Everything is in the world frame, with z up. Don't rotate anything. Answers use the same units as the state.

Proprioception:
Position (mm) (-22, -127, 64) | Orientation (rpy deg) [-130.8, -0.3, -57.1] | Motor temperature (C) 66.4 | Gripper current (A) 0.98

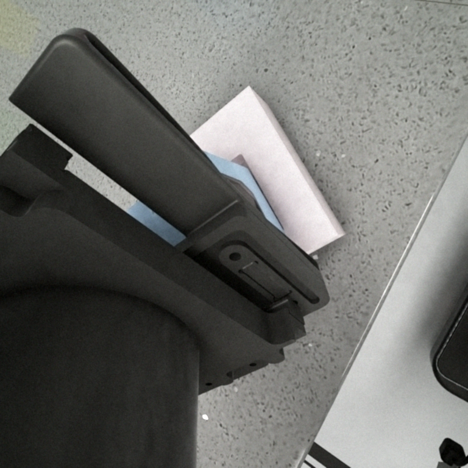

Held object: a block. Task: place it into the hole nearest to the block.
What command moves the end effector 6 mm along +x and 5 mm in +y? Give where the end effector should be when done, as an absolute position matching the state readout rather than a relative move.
(-16, -122, 64)
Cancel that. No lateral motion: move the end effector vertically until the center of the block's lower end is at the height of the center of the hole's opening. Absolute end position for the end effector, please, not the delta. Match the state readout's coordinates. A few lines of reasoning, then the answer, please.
Now at (-22, -127, 64)
Move by (0, 0, -3)
x: -22 + 0 = -22
y: -127 + 0 = -127
z: 64 - 3 = 61
Answer: (-22, -127, 61)
